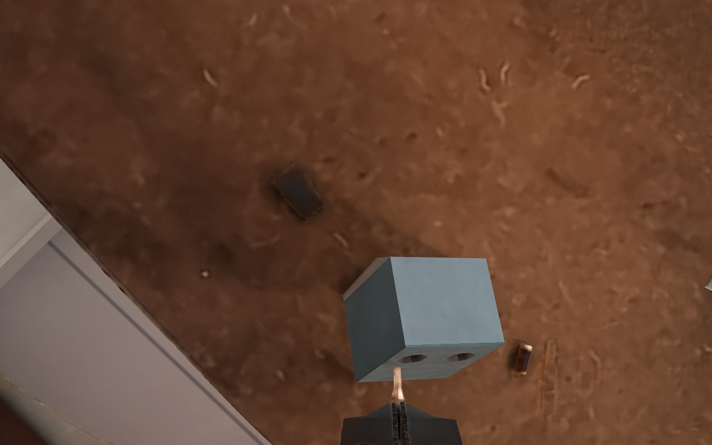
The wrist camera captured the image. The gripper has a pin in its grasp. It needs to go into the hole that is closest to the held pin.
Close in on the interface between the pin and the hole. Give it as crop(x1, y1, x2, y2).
crop(360, 330, 460, 430)
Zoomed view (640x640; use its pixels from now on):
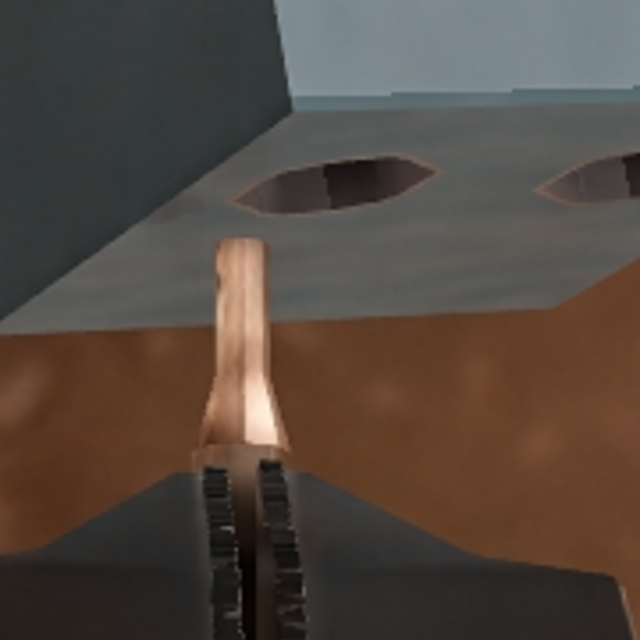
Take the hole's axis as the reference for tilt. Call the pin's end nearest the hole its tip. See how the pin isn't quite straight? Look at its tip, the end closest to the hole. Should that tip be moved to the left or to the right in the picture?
Left
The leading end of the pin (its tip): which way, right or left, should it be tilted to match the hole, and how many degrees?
Left, 9°
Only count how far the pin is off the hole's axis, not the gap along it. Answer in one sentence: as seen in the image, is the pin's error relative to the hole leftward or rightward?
Its error is leftward.
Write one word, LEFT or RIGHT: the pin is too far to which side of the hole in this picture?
LEFT
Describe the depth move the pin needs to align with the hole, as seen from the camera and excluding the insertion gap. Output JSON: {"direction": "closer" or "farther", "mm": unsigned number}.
{"direction": "farther", "mm": 3}
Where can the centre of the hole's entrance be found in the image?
[335, 186]
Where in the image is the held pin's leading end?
[242, 244]
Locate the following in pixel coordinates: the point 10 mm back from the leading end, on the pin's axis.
[241, 464]
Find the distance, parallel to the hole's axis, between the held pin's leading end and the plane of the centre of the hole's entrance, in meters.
0.003 m
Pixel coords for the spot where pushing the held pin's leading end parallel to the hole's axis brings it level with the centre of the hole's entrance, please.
[233, 187]
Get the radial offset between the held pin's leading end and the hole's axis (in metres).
0.006
